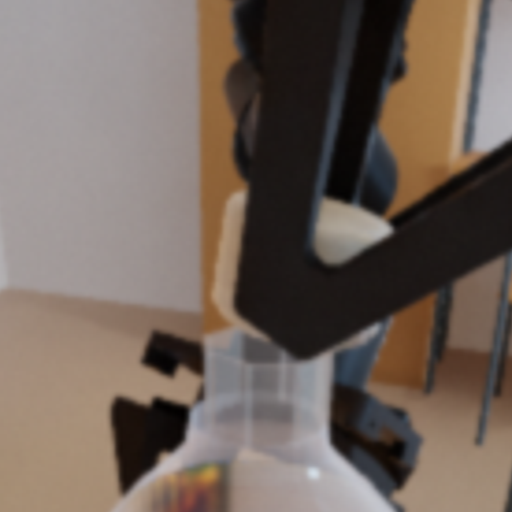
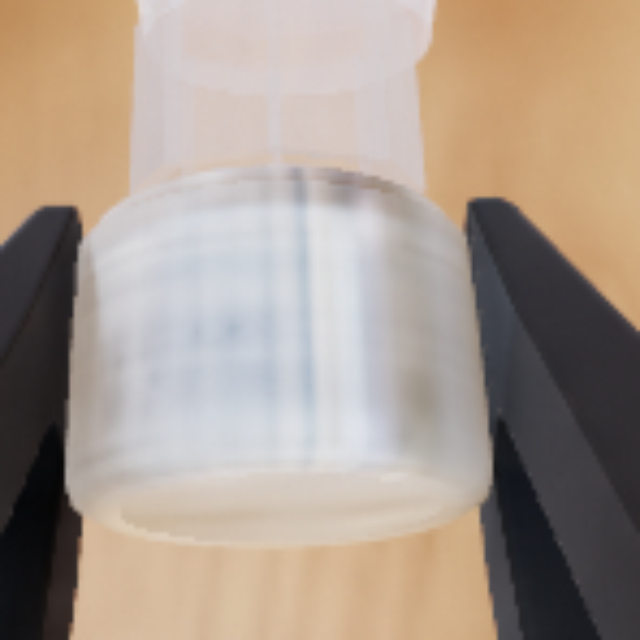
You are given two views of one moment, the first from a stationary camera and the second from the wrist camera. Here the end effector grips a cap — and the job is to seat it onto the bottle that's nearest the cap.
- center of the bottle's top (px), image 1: (267, 344)
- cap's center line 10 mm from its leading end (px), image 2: (275, 370)
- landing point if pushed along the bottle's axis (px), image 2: (270, 176)
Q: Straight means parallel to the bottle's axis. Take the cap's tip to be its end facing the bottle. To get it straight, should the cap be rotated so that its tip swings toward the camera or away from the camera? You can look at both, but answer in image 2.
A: Toward the camera
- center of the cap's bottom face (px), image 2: (272, 237)
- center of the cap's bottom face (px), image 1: (295, 321)
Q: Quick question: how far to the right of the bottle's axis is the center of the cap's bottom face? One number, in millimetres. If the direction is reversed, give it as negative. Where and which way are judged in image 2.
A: -0.4
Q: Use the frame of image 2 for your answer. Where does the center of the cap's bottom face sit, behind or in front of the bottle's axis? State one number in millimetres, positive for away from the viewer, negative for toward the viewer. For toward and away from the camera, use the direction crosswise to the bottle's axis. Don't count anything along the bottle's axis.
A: -4.8
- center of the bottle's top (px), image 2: (276, 194)
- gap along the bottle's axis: 4.8 mm
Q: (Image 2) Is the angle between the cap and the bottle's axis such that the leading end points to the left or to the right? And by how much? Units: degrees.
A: 1° left
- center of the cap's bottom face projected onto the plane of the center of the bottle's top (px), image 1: (294, 347)
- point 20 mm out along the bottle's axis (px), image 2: (281, 459)
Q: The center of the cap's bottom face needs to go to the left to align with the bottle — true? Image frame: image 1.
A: yes
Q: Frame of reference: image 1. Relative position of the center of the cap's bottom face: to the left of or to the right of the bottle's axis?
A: right
